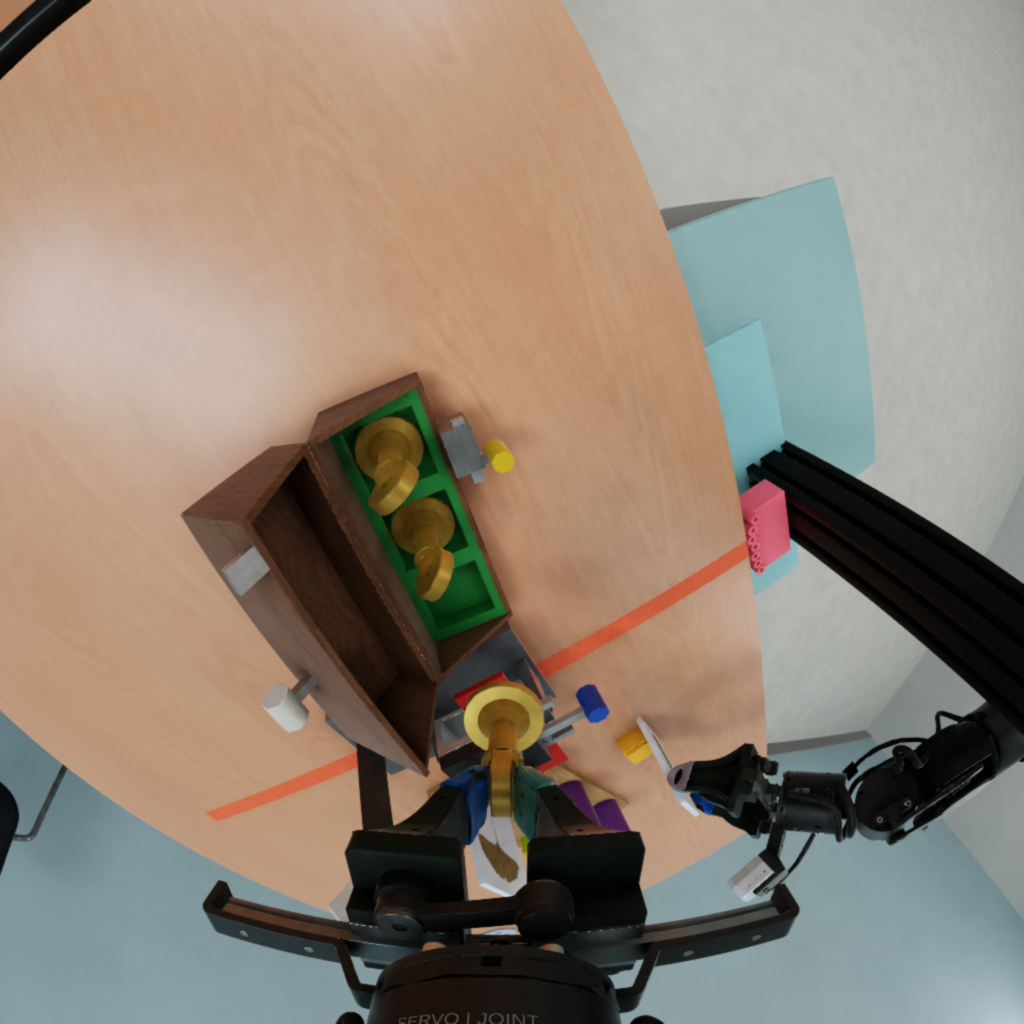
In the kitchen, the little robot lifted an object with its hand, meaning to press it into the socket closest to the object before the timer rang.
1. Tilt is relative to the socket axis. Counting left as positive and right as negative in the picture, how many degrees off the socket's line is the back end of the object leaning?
10°
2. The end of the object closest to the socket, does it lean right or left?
It leans right.
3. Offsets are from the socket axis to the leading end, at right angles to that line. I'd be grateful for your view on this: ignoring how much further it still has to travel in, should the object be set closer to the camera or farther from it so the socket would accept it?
closer
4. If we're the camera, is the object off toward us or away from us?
away from us
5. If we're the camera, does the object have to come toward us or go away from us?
toward us
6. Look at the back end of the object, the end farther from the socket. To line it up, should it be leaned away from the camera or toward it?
Away
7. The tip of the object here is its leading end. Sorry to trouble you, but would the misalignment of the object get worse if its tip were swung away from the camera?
Yes
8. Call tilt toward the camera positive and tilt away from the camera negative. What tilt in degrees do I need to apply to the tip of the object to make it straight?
+25°
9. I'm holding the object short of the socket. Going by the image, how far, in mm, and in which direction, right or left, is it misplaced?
6.0 mm, right
